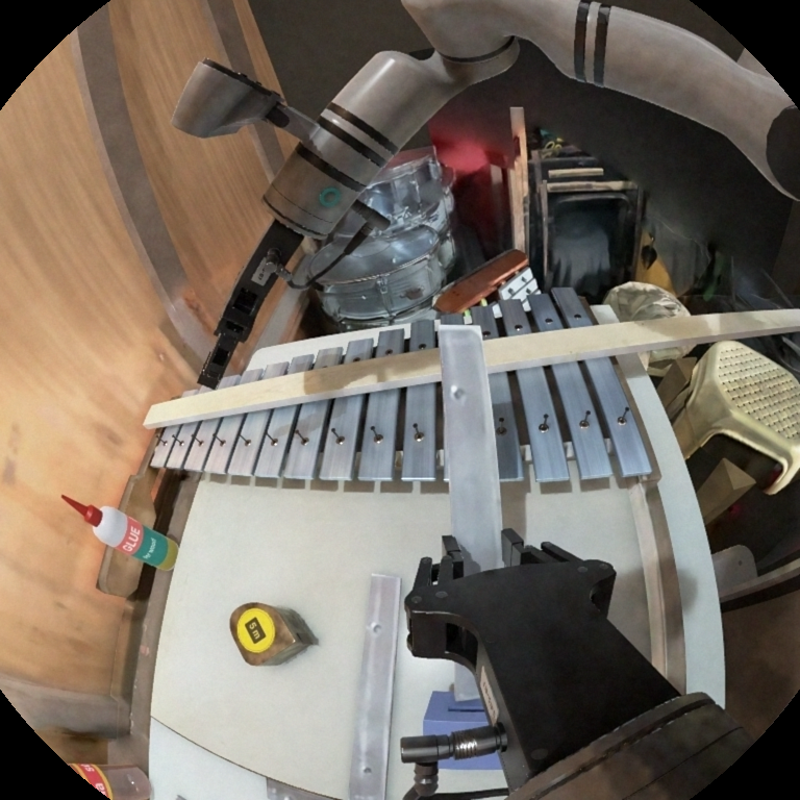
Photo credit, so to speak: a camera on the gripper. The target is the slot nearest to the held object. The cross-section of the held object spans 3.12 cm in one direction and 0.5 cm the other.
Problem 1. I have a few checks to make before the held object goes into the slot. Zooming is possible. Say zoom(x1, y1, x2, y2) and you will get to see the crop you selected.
zoom(410, 660, 520, 770)
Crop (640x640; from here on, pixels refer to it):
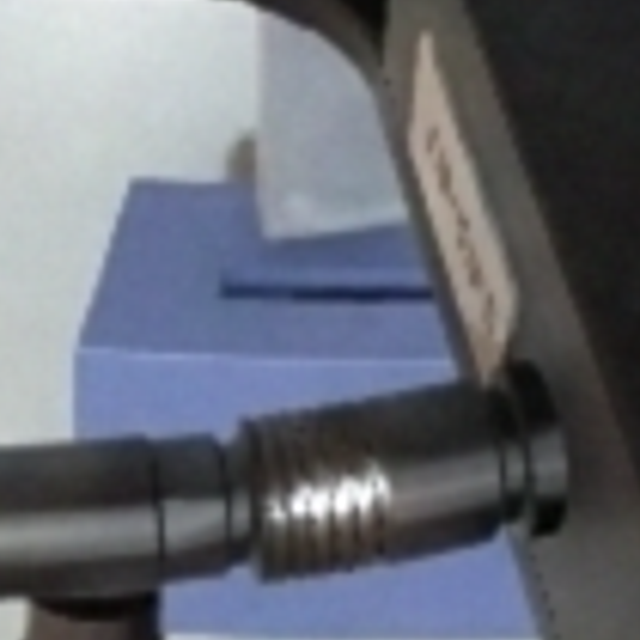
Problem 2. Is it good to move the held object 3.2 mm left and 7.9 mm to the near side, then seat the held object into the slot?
Not yet. Roll the held object 16° clockwise, as seen from its tail end. Then make that move, and slide it straight in.
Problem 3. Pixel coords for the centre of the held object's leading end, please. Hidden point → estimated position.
x=404, y=216
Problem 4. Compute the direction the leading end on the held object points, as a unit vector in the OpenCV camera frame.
[0.05, 0.97, -0.24]
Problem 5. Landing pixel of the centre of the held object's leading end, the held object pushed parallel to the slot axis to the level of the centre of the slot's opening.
x=402, y=246
